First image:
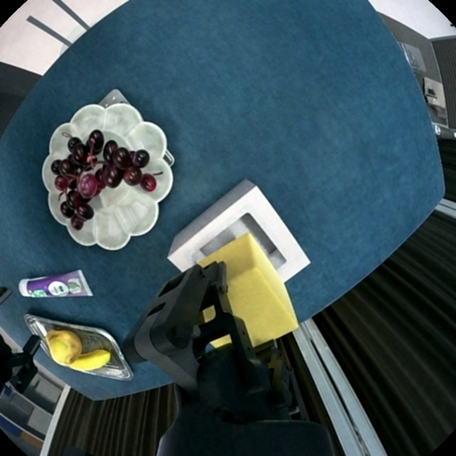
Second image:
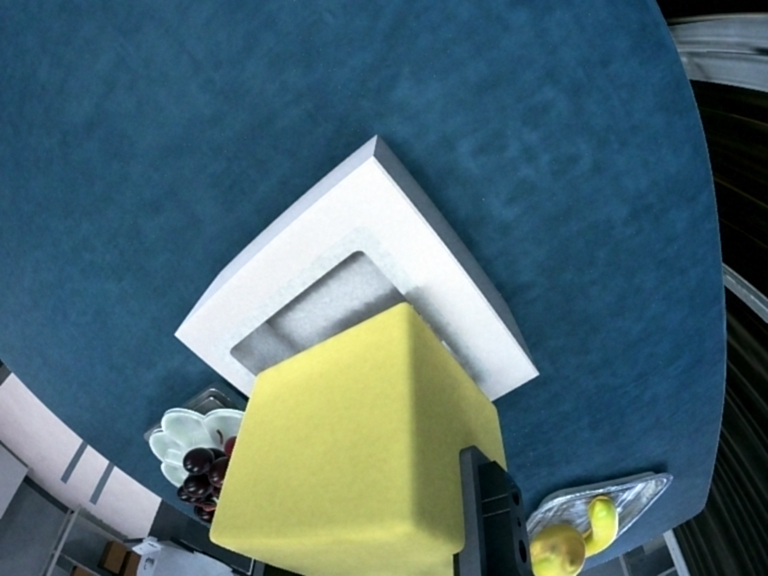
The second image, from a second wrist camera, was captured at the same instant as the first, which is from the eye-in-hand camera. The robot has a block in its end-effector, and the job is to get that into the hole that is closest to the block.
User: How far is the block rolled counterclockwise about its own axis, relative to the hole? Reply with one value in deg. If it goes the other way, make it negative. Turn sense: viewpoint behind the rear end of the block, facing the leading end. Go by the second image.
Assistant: -4

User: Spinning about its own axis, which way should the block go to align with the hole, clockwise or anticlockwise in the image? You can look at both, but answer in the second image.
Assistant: It should go anticlockwise.

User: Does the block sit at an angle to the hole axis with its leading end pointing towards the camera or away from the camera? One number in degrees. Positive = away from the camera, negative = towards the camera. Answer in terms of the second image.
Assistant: -8

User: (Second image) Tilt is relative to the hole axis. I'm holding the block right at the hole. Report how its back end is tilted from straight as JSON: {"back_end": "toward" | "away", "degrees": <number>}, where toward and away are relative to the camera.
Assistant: {"back_end": "away", "degrees": 8}

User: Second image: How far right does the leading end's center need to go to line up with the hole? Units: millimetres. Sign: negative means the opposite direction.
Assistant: -12.9

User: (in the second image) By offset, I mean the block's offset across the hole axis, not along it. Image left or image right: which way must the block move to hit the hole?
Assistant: Image left

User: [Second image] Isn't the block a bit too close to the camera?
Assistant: No

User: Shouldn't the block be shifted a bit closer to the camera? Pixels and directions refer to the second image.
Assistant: Yes
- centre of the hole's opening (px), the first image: [241, 259]
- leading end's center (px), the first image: [237, 275]
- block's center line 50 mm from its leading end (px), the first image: [238, 305]
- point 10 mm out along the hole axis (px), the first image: [242, 264]
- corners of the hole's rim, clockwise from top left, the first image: [189, 256], [248, 210], [287, 261], [234, 298]
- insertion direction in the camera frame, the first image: [-0.09, -0.34, 0.93]
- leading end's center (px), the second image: [379, 393]
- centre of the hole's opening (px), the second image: [349, 366]
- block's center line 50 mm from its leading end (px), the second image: [371, 514]
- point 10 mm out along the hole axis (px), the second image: [347, 383]
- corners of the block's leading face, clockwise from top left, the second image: [256, 371], [407, 296], [496, 405], [362, 449]
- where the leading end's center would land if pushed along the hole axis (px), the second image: [379, 375]
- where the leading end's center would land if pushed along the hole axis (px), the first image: [236, 269]
